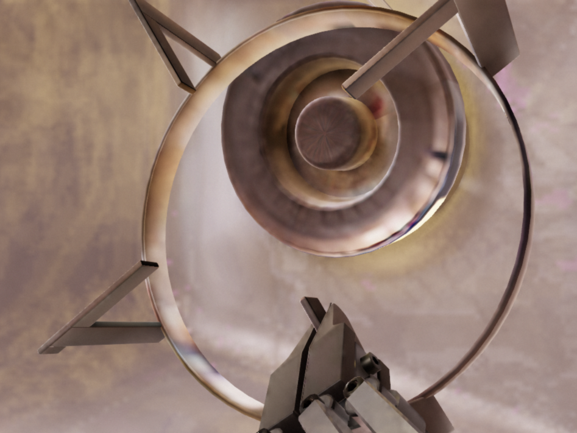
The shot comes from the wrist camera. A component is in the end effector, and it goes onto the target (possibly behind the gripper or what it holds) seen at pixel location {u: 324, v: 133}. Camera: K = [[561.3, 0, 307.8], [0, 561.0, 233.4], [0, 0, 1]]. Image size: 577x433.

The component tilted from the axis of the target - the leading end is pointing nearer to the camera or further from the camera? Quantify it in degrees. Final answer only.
1° nearer
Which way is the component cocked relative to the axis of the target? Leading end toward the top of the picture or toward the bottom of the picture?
Down
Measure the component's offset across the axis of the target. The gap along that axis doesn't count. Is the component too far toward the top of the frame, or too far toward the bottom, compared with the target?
Too far toward the bottom
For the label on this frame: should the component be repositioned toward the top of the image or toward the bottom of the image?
Top
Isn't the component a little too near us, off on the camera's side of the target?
Yes
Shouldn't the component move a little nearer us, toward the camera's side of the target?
No
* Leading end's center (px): (318, 214)
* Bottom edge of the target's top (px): (334, 231)
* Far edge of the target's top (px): (240, 144)
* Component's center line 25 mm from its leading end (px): (292, 204)
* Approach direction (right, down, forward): [0.42, -0.14, 0.90]
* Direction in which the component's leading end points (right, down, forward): [0.45, 0.14, 0.88]
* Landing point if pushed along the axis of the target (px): (363, 202)
